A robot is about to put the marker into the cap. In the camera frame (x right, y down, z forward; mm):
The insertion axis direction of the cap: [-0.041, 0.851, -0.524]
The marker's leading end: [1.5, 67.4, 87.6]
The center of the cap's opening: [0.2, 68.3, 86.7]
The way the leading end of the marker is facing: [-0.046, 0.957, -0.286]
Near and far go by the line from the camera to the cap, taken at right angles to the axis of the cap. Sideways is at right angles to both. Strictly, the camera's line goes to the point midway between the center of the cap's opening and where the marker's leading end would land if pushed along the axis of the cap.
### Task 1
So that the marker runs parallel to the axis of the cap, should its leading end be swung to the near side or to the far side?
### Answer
Near side
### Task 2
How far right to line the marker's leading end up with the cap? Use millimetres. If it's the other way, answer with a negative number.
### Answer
-1.3
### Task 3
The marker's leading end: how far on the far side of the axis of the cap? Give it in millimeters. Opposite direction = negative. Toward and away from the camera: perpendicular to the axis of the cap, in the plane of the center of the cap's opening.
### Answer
0.4
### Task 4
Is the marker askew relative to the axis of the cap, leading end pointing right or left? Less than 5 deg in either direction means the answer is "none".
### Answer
none
